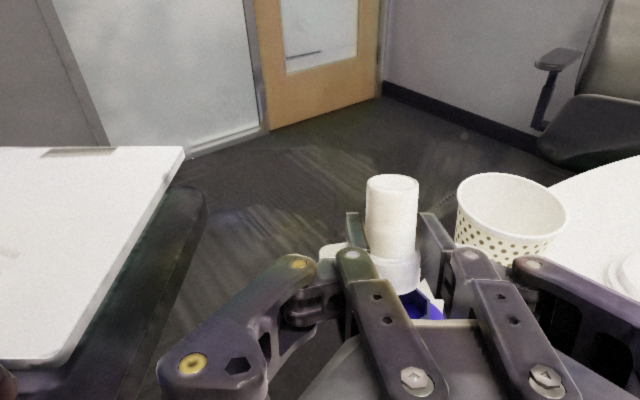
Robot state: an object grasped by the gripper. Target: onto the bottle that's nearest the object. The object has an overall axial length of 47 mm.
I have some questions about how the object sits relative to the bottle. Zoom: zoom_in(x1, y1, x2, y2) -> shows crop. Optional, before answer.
zoom_in(290, 160, 490, 360)
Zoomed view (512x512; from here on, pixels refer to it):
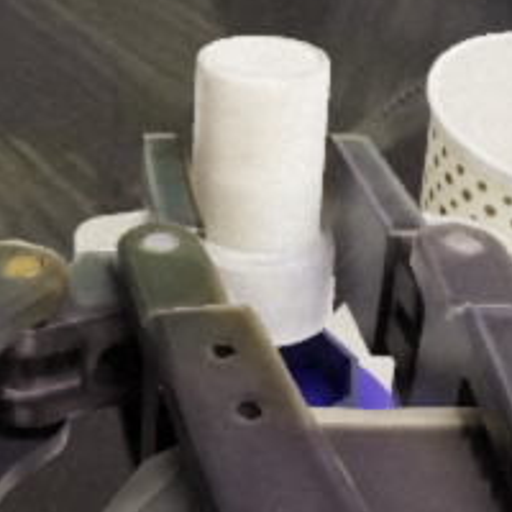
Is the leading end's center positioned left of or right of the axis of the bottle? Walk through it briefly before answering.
Leading end at [250, 299], bottle at [299, 368]
Gap along the axis ≈ 15.9 mm
Pushed straight on, it lands at [243, 356]
Its miss has a component of 57.4 px left
Scale that way ≈ 5.42 px/mm
Offset = 57.4 / 5.42 = 10.6 mm
Answer: Left
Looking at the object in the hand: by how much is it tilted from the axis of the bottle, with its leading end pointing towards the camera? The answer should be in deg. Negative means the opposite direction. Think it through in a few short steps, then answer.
If it were straight, the object would be seen about 42° from end-on
It's seen about 56° from end-on
Its rear end leans 56 - 42 = 14° away from the camera, so its leading end points towards the camera
Answer: +14
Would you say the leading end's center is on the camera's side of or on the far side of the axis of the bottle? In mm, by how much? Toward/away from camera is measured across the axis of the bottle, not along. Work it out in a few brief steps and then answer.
Leading end at [250, 299], bottle at [299, 368]
Gap along the axis ≈ 15.9 mm
Pushed straight on, it lands at [243, 356]
Its miss has a component of 1.0 px away from the camera
Scale that way ≈ 4.19 px/mm
Offset = 1.0 / 4.19 = 0.2 mm
Answer: 0.2 mm to the far side
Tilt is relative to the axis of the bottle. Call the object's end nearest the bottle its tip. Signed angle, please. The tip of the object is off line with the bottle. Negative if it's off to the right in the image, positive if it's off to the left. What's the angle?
-3°
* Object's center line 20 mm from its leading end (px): [255, 202]
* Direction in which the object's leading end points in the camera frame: [0.02, 0.92, 0.38]
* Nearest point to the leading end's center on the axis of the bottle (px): [309, 311]
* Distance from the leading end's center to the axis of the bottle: 10.6 mm
